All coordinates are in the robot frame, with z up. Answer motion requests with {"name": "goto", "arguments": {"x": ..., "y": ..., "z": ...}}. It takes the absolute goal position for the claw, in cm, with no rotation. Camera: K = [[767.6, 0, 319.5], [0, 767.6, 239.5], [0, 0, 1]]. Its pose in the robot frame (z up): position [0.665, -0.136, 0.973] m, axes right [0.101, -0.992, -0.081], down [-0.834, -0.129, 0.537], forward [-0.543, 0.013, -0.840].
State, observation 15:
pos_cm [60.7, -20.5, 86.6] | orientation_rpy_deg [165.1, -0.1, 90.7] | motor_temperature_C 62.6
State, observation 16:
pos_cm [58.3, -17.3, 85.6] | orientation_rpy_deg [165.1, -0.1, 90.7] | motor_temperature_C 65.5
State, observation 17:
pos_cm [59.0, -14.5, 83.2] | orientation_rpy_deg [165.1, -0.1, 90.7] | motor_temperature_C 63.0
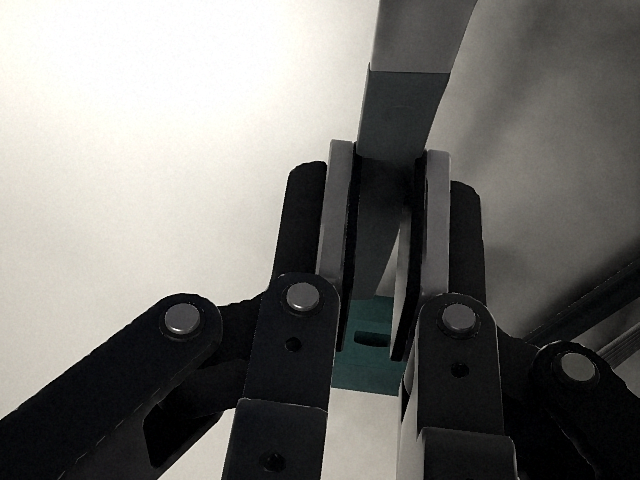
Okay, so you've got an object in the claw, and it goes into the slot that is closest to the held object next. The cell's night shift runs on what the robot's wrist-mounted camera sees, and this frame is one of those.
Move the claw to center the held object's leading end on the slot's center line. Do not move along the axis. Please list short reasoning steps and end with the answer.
Now at [59.0, -14.5, 83.2]
Move by [-0.4, -0.7, 0.6]
x: 59.0 - 0.4 = 58.6
y: -14.5 - 0.7 = -15.2
z: 83.2 + 0.6 = 83.8
Answer: {"name": "goto", "arguments": {"x": 58.6, "y": -15.2, "z": 83.8}}
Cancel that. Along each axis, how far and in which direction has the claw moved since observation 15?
[-1.7, 6.0, -3.4]
